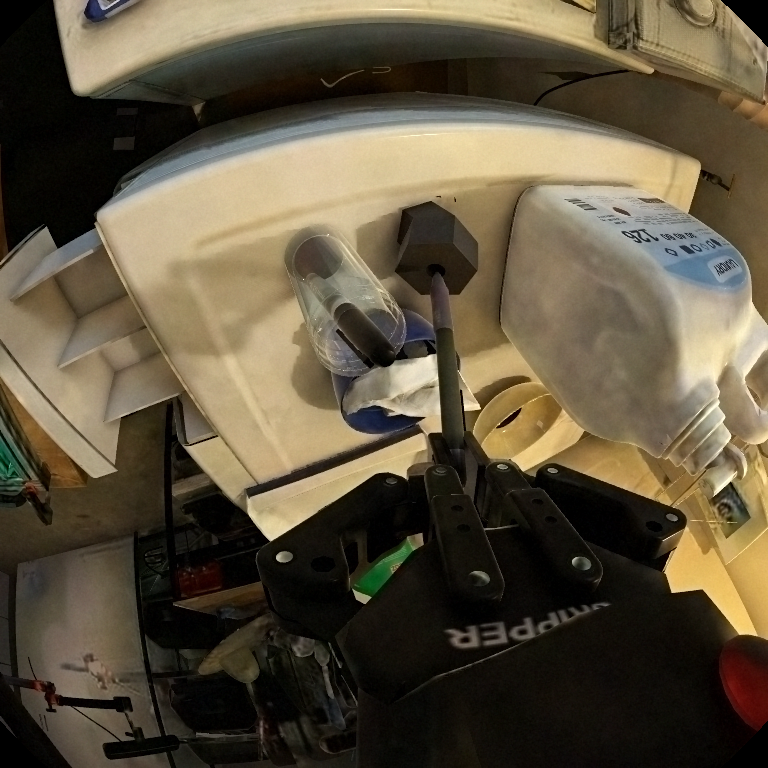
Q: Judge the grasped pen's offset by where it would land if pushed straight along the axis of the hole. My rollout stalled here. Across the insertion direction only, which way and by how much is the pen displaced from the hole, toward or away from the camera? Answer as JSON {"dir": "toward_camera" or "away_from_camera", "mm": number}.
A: {"dir": "toward_camera", "mm": 4.1}
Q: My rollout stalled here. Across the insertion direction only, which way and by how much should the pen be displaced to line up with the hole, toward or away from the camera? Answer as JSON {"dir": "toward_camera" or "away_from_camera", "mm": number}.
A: {"dir": "away_from_camera", "mm": 4.1}
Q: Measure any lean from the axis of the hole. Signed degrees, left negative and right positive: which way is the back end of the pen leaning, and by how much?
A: +9.5°
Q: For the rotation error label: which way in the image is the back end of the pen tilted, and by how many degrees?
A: Right, 9.5°
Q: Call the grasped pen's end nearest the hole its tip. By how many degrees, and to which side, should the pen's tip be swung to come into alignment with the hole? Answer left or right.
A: 9.5 degrees, right
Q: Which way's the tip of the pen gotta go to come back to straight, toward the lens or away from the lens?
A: Toward
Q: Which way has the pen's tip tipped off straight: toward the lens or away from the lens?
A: Away from the lens, by 3.1°.
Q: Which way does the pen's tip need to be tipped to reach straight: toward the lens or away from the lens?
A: Toward the lens, by 3.1°.
